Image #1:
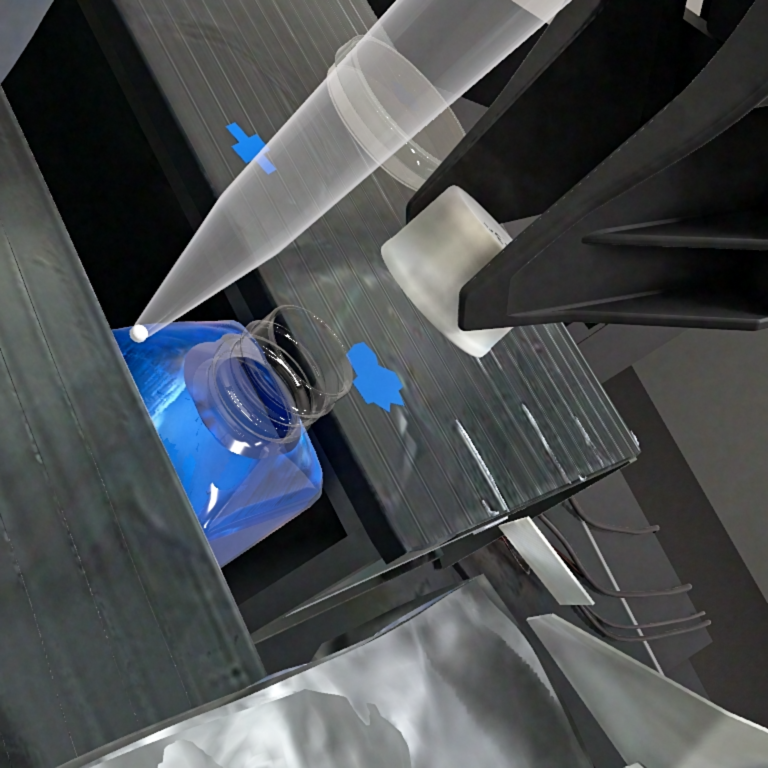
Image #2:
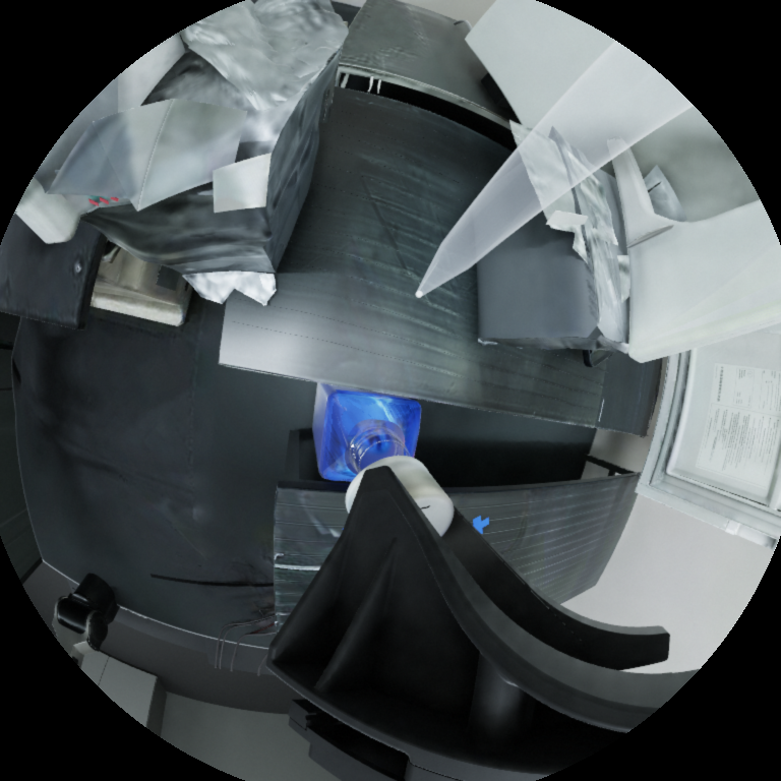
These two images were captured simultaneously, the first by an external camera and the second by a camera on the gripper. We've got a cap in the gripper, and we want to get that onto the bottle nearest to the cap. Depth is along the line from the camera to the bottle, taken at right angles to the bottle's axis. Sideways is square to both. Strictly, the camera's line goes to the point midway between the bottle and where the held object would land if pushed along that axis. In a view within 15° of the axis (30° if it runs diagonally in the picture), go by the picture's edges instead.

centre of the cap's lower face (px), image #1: x=432, y=301
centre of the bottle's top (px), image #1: x=313, y=349
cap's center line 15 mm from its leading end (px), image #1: x=473, y=264
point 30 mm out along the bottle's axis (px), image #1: x=380, y=294
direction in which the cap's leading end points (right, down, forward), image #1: [-0.71, 0.64, 0.30]
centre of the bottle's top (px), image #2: x=385, y=464
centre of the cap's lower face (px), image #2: x=388, y=492
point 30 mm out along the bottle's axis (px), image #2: x=401, y=486
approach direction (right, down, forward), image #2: [-0.30, -0.13, 0.95]
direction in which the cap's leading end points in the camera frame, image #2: [-0.38, -0.35, 0.85]
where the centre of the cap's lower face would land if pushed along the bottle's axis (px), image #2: x=366, y=458
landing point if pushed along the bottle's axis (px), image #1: x=324, y=385
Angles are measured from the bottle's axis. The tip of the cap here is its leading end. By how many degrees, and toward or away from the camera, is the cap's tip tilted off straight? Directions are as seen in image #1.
14 degrees, toward the camera.
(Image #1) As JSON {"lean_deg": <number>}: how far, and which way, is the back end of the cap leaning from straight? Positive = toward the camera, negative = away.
{"lean_deg": -14}
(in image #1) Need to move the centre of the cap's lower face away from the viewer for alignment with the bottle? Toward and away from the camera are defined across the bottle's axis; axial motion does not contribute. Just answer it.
yes
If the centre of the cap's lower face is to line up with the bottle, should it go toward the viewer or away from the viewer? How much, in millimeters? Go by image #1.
away, 7 mm
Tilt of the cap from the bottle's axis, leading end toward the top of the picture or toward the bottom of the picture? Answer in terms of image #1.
down
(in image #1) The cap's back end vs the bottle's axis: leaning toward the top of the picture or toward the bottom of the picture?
up
